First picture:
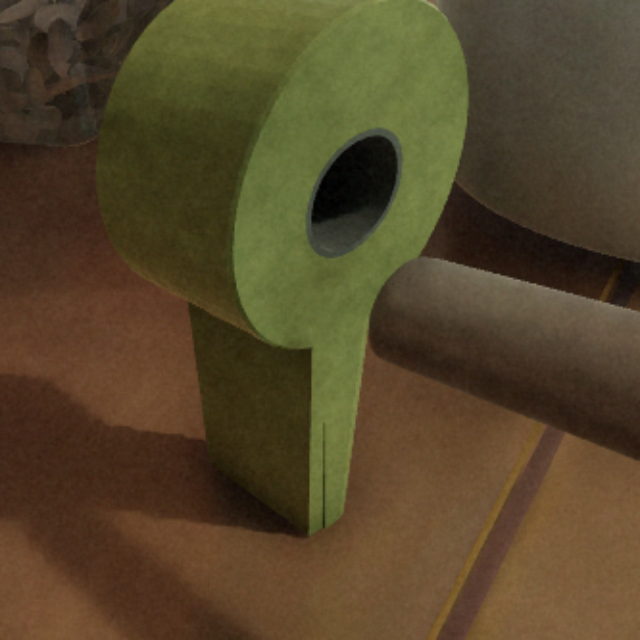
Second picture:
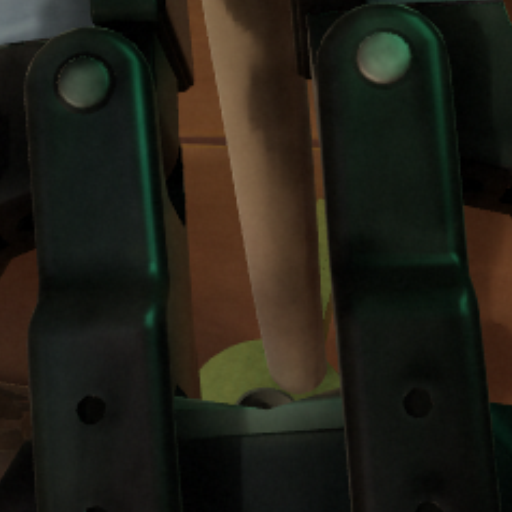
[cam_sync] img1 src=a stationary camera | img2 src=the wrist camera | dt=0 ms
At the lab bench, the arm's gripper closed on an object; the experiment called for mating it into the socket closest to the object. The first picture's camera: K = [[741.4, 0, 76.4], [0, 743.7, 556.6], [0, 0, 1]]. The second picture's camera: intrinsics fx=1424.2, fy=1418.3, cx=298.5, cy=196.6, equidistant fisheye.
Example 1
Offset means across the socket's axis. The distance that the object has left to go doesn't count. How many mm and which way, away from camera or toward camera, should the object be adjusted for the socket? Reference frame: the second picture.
6.4 mm toward the camera.
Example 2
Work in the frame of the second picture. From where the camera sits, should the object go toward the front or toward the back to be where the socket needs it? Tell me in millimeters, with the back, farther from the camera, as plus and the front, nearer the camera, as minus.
-6.4 mm
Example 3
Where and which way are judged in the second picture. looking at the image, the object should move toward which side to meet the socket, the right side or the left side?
the left side
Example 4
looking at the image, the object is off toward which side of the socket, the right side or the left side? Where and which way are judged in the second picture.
the right side
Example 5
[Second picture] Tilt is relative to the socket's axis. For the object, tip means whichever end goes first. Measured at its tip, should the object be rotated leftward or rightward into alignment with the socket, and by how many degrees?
Leftward, 4.2°
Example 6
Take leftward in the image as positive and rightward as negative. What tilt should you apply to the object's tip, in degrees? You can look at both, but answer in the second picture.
4.2°
